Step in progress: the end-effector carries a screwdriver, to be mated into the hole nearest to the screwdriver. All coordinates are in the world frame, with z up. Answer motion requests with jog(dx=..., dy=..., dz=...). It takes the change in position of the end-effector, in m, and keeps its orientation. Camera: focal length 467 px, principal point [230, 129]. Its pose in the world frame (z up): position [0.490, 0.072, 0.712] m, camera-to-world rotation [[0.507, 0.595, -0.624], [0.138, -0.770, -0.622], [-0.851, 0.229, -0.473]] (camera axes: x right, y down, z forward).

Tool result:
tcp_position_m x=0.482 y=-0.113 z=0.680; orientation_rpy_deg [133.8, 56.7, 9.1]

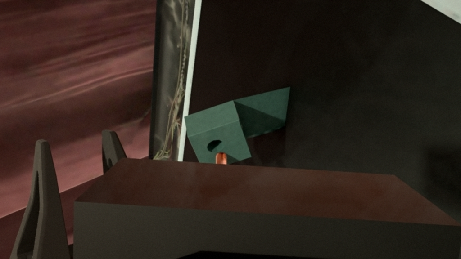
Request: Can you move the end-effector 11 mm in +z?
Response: jog(dx=0.000, dy=0.000, dz=0.011)
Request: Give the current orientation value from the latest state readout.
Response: [133.8, 56.7, 9.1]
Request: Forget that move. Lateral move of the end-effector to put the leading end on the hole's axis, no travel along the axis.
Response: jog(dx=-0.001, dy=0.007, dz=0.004)
